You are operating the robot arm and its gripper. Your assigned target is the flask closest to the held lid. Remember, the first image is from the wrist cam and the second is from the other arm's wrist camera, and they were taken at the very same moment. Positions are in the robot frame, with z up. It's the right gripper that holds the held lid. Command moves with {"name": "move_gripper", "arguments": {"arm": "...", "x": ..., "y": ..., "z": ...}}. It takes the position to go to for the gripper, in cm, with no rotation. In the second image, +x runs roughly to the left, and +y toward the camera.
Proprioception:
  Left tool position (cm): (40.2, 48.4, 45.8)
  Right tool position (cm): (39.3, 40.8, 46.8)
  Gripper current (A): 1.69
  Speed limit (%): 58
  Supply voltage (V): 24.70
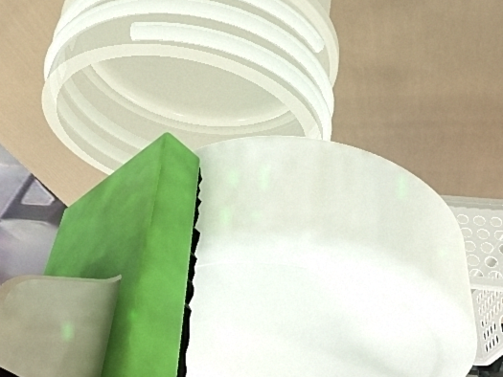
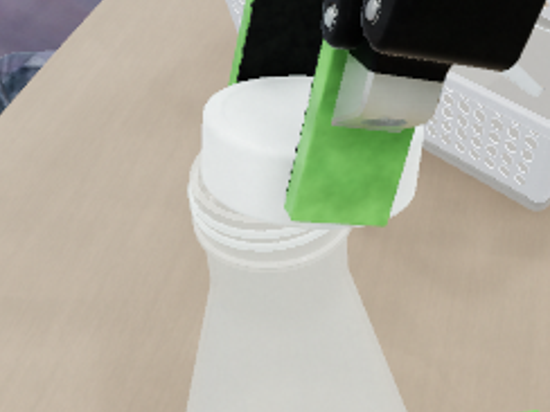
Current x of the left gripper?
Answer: 40.2
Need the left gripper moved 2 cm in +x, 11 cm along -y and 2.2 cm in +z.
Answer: {"name": "move_gripper", "arguments": {"arm": "left", "x": 42.2, "y": 37.4, "z": 48.0}}
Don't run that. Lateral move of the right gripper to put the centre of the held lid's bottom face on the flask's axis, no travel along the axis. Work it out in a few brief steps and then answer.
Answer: Now at (39.3, 40.8, 46.8)
Move by (0.9, -2.1, 0.0)
x: 39.3 + 0.9 = 40.2
y: 40.8 - 2.1 = 38.7
z: 46.8 + 0.0 = 46.8
Final answer: {"name": "move_gripper", "arguments": {"arm": "right", "x": 40.2, "y": 38.7, "z": 46.8}}
